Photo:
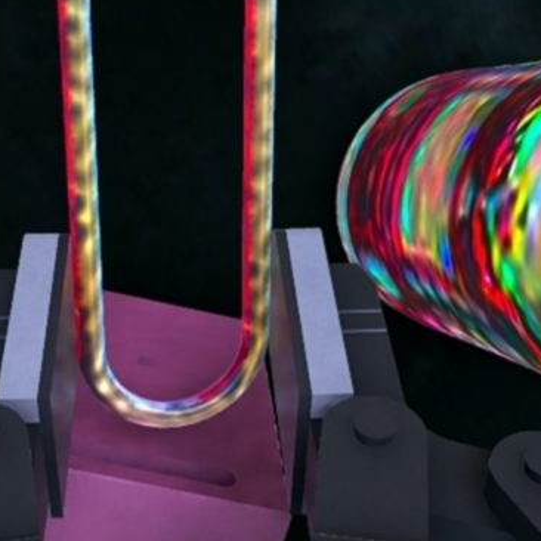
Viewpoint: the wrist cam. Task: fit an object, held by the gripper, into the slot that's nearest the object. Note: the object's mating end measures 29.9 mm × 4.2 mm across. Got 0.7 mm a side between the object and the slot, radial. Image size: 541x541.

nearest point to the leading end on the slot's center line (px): [156, 410]
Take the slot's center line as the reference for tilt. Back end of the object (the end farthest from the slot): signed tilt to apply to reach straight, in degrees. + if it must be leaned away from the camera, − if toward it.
3.1°
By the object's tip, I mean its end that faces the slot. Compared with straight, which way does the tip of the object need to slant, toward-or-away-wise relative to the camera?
Toward the camera
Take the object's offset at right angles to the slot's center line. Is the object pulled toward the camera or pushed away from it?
pulled
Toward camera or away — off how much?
2.8 mm toward the camera.
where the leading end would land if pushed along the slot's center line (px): [164, 476]
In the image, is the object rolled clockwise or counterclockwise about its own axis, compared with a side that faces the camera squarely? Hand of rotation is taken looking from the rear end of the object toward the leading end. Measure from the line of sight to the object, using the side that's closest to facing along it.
counterclockwise
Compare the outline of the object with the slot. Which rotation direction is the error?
Counterclockwise
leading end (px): [178, 424]
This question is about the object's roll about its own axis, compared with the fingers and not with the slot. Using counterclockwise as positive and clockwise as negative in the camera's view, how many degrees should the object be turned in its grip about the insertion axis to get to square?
-13.1°
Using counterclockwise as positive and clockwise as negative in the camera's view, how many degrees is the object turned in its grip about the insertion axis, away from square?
+13.1°
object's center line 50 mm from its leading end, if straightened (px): [260, 121]
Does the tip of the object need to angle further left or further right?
Further left
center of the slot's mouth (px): [143, 461]
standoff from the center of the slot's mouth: 9.7 mm
